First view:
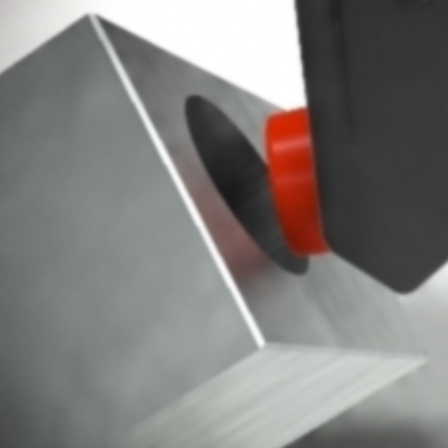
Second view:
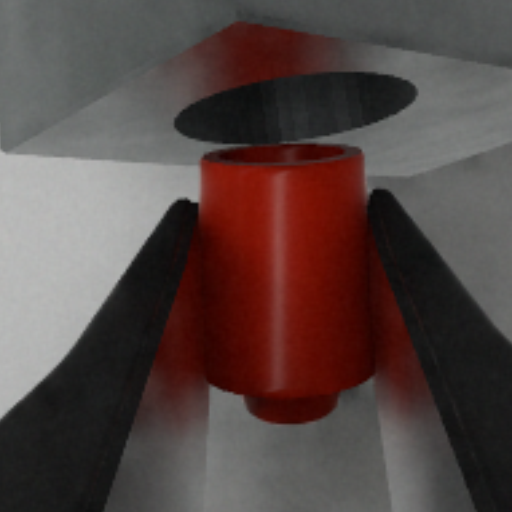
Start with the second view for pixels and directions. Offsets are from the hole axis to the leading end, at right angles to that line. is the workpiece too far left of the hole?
yes
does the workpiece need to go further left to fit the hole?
no
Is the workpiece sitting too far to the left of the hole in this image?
Yes
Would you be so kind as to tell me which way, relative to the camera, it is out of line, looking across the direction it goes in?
Away from the camera
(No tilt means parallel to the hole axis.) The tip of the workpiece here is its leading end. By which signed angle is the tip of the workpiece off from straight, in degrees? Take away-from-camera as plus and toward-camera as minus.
-21.0°
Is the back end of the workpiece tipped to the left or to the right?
left
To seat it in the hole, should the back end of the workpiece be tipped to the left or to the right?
right
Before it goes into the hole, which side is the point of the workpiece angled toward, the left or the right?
It's angled toward the right.
